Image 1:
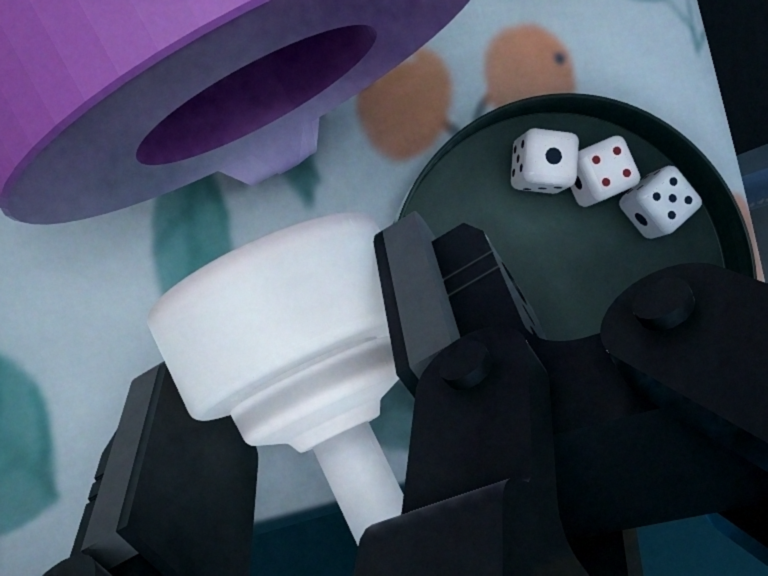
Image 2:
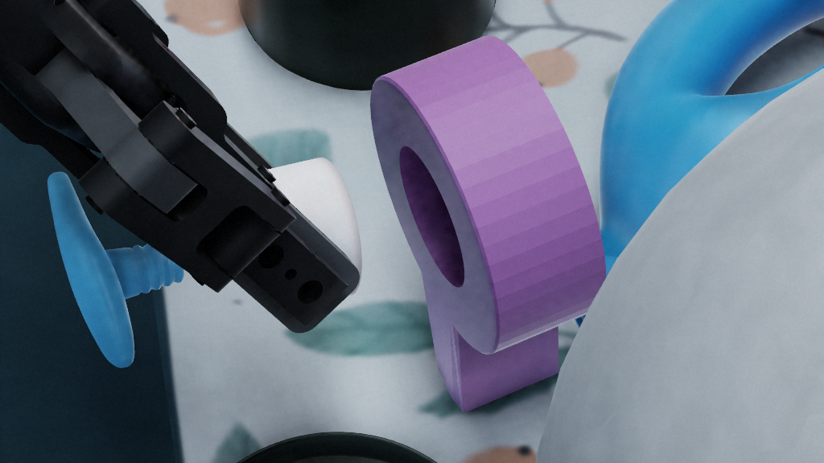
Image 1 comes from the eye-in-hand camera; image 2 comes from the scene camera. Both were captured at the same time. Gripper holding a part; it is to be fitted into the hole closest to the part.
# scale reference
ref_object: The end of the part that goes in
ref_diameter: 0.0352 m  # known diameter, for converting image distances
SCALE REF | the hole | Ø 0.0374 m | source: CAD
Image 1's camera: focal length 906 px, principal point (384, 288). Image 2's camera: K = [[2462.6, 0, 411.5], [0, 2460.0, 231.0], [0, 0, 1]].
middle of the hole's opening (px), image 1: (258, 98)
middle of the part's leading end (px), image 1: (262, 271)
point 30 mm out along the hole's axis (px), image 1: (362, 287)
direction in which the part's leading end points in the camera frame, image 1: [-0.44, -0.88, 0.16]
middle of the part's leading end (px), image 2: (336, 226)
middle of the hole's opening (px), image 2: (431, 217)
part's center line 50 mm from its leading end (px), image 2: (144, 269)
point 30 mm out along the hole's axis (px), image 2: (320, 261)
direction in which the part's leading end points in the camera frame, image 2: [0.92, -0.21, 0.33]
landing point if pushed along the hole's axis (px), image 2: (413, 195)
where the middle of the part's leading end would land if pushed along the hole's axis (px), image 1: (191, 141)
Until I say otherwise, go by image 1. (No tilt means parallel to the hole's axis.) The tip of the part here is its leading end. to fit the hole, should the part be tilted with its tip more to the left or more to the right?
left
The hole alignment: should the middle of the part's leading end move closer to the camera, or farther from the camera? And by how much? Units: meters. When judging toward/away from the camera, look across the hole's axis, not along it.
closer, 0.0037 m
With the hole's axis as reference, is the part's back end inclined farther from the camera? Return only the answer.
no
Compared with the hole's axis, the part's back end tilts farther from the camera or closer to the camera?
closer
